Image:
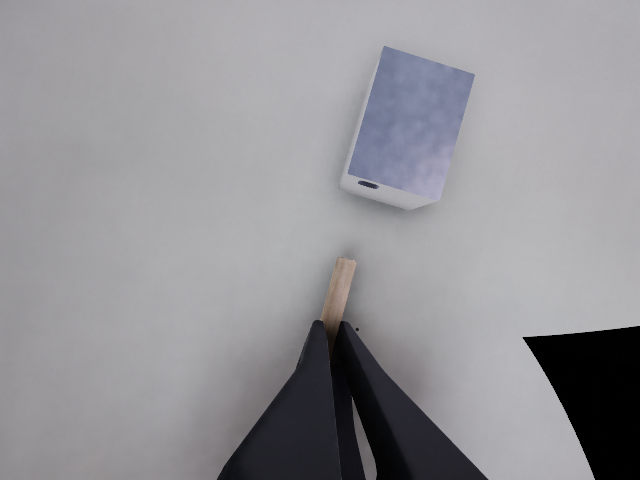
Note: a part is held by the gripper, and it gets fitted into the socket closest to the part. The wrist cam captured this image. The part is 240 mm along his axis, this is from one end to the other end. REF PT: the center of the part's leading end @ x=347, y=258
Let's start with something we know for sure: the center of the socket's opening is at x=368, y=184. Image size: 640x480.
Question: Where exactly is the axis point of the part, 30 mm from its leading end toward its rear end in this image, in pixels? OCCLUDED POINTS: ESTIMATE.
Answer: x=327, y=333
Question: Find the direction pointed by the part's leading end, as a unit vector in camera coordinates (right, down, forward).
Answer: [0.26, -0.96, 0.03]
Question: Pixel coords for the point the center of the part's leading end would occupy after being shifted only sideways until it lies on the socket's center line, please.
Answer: x=347, y=258
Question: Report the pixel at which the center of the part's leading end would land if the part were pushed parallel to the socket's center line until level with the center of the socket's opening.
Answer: x=367, y=186
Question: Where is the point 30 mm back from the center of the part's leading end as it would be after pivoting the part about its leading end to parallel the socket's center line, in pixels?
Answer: x=325, y=332
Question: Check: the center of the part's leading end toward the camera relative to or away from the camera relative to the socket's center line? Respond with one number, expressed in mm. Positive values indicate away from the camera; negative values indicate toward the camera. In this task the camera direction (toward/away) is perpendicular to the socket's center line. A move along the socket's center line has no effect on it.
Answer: 2
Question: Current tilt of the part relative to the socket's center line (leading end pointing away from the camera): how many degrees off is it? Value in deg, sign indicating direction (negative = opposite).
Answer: 0
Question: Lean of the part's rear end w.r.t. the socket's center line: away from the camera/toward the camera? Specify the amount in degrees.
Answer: 0°
